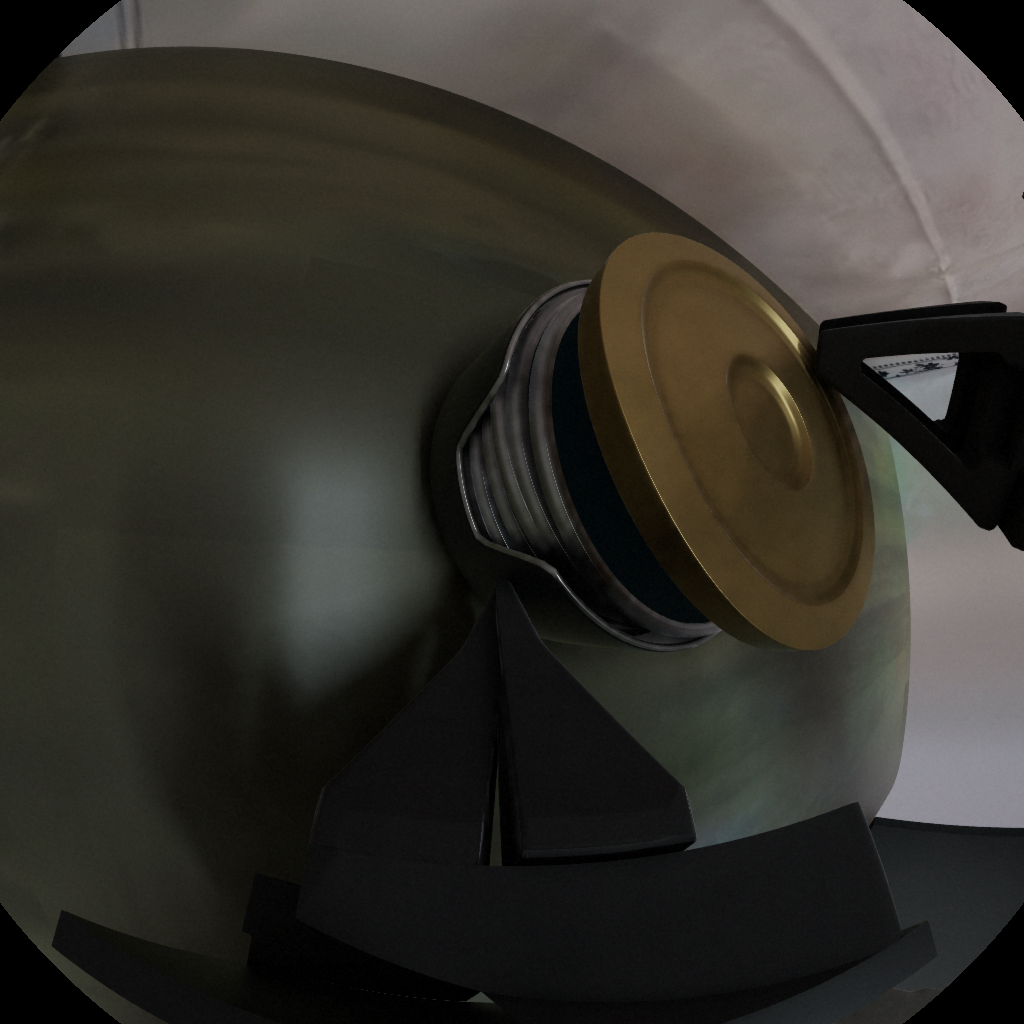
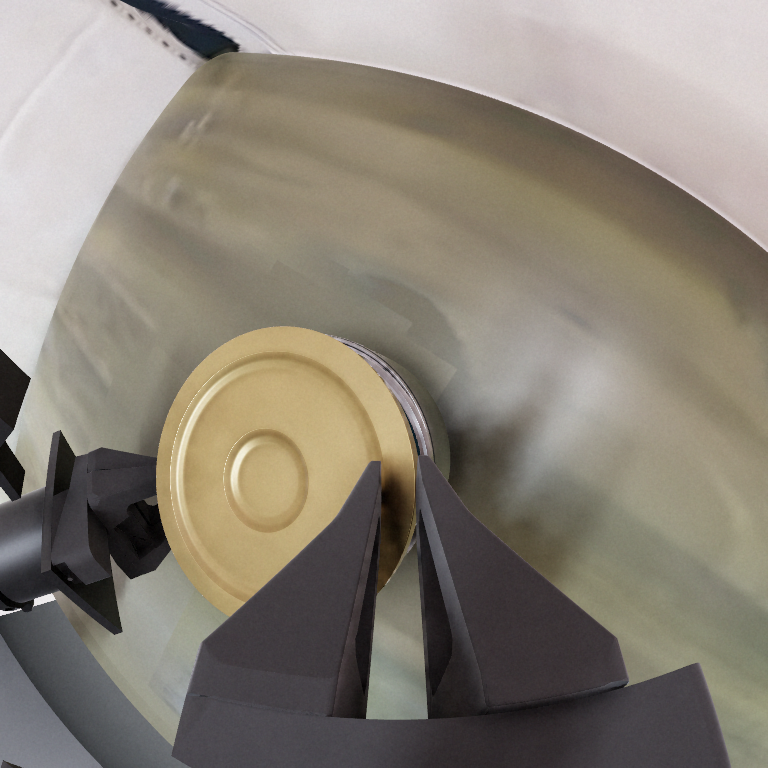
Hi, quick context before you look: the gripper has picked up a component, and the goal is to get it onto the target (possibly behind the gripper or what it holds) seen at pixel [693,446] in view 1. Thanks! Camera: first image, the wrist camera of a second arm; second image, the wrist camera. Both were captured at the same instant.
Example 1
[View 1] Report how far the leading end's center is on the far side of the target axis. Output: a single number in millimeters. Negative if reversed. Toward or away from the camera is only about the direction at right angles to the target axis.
-1

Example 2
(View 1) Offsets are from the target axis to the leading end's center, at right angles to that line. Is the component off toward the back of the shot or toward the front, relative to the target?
Toward the front

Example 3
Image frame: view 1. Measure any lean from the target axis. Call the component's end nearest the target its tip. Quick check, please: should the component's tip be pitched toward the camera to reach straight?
Yes

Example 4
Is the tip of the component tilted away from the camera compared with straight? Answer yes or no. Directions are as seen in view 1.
yes

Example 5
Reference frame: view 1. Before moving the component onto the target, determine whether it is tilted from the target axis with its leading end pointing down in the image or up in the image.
down

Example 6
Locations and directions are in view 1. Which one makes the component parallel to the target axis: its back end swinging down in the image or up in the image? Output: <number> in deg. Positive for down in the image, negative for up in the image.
7.1

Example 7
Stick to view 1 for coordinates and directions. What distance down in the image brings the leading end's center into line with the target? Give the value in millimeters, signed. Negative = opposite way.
-1
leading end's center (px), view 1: [756, 428]
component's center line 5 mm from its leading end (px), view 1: [771, 420]
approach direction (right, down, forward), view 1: [-0.49, 0.17, 0.85]
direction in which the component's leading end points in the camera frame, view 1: [-0.41, 0.27, 0.87]
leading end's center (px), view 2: [272, 480]
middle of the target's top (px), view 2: [303, 472]
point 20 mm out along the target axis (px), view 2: [277, 478]
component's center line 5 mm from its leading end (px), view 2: [264, 480]
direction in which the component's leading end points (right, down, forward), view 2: [0.31, 0.21, 0.93]
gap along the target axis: 22 mm
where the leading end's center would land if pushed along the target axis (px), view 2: [300, 473]
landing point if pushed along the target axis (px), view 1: [692, 449]
